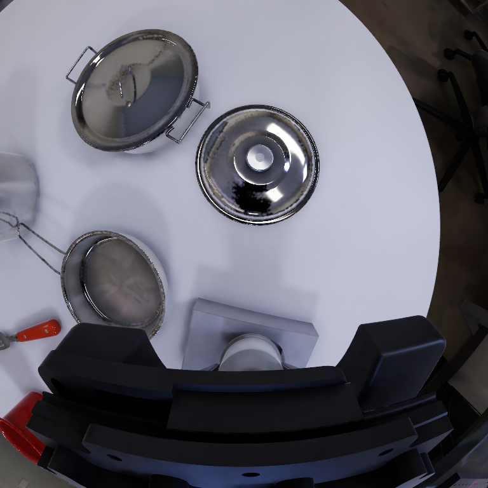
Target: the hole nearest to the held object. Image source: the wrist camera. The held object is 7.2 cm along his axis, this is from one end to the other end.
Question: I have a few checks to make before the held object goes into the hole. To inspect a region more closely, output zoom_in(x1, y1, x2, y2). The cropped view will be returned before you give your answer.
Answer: zoom_in(190, 280, 310, 400)
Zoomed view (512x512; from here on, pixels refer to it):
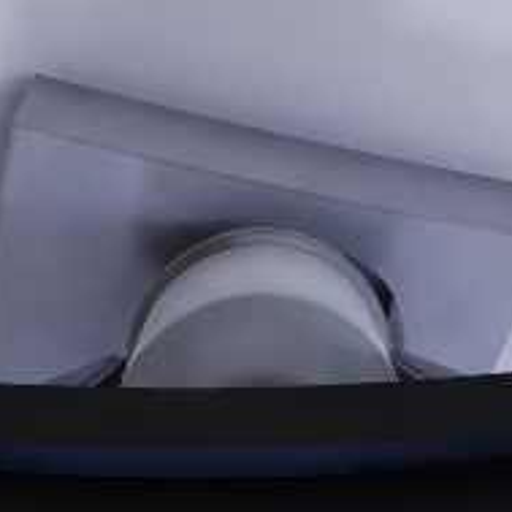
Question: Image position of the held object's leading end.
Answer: [258, 357]
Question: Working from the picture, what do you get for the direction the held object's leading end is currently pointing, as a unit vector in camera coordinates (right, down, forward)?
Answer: [0.01, 0.26, 0.96]
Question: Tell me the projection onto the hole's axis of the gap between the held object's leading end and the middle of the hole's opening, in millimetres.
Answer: 12.4 mm
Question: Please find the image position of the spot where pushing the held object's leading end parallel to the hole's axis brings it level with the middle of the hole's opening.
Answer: [257, 318]
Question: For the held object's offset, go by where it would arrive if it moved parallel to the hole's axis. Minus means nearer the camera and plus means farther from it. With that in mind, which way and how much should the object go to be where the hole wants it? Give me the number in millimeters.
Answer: +7.8 mm
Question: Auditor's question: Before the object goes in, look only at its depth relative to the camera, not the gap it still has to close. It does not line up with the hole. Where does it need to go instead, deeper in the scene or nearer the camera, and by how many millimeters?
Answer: Deeper in the scene, 7.8 mm
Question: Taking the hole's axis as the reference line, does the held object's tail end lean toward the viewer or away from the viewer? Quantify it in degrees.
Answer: Toward, 24 degrees
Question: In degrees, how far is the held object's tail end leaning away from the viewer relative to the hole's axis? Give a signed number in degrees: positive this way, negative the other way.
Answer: -24
